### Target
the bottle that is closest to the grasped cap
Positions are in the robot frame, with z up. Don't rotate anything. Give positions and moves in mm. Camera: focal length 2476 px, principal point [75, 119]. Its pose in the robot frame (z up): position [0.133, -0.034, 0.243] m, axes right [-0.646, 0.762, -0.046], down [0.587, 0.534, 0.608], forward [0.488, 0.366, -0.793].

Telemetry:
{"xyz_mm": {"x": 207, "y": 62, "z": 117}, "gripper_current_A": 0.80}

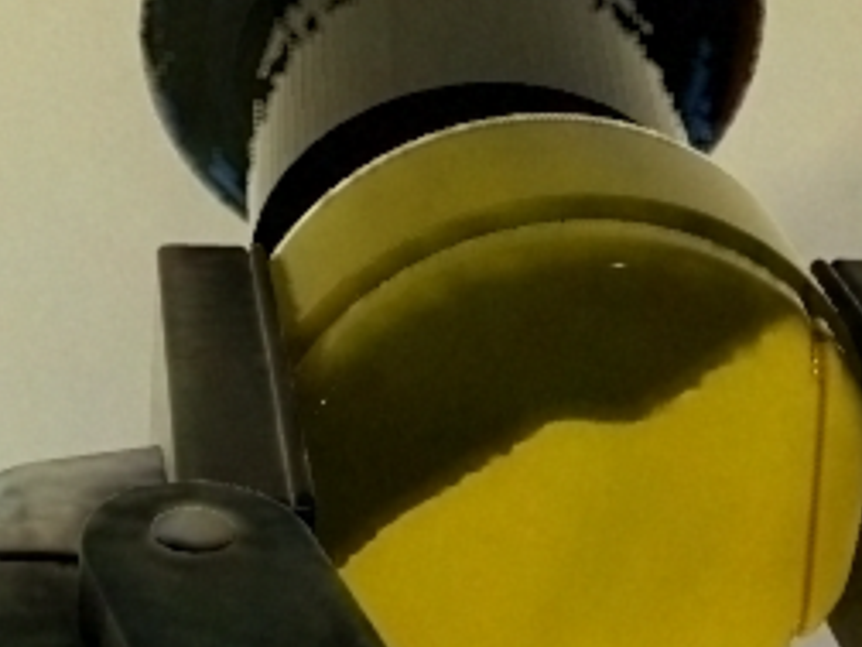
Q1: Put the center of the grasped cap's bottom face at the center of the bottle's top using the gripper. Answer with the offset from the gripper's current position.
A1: {"x": 1, "y": -3, "z": -10}

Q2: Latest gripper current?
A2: 0.80 A
